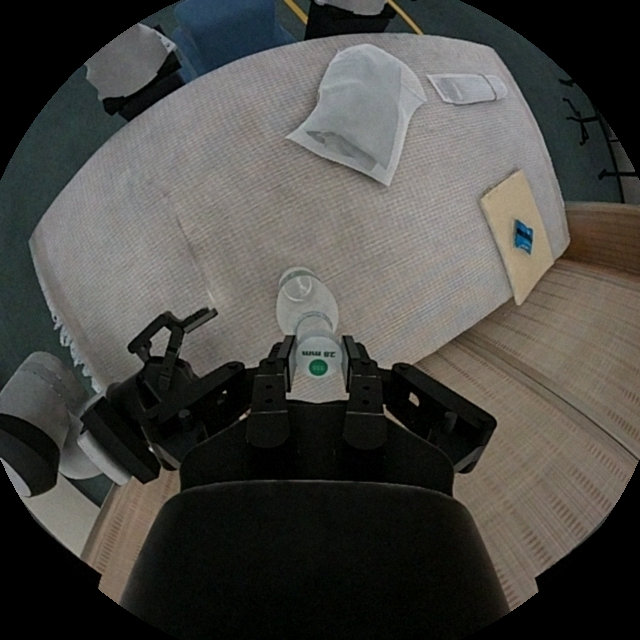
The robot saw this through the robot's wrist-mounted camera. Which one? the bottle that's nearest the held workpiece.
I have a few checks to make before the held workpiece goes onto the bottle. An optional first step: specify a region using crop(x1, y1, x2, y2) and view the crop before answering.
crop(270, 290, 370, 390)
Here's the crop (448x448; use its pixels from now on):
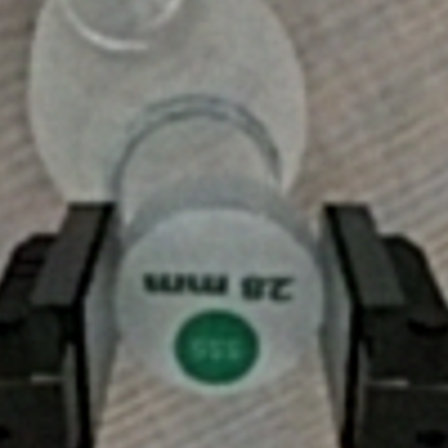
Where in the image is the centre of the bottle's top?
x=204, y=215
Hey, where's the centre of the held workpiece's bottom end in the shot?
x=218, y=267
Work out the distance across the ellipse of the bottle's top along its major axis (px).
158
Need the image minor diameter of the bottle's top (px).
145
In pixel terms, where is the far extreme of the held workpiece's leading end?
x=249, y=353
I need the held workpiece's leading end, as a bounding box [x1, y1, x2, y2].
[116, 170, 319, 356]
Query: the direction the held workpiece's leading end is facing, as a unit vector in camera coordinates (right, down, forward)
[0.00, -0.28, 0.96]
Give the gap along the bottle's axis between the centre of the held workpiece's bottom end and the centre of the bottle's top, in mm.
16
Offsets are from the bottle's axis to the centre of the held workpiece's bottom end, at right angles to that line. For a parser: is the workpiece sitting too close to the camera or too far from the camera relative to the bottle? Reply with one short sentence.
It is too far from the camera.
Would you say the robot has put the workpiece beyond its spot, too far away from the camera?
Yes
